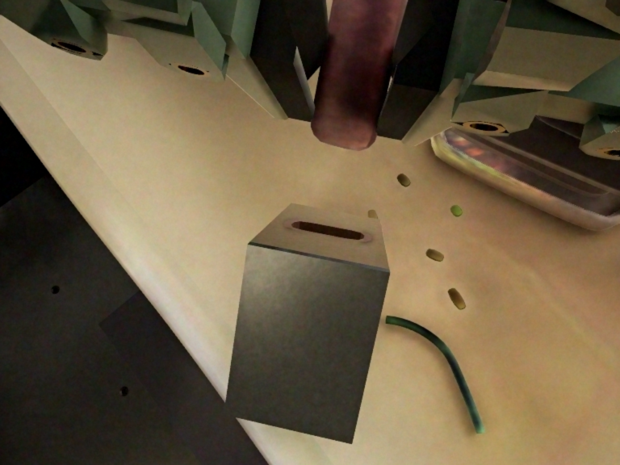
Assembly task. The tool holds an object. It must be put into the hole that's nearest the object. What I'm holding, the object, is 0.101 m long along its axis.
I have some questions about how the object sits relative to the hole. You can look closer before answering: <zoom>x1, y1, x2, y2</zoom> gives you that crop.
<zoom>180, 0, 490, 310</zoom>
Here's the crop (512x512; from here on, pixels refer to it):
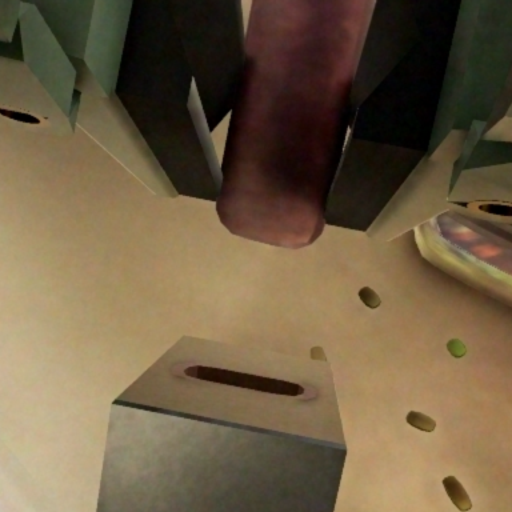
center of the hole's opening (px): (244, 380)
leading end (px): (267, 244)
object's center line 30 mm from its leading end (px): (305, 51)
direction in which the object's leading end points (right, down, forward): [-0.18, 0.95, 0.24]
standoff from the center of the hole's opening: 24.0 mm
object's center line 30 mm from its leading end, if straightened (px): (302, 51)
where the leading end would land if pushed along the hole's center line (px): (242, 383)
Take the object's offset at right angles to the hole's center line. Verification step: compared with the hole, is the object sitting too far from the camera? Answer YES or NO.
NO
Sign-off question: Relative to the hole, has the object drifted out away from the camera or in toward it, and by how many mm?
In toward the camera, 2.6 mm
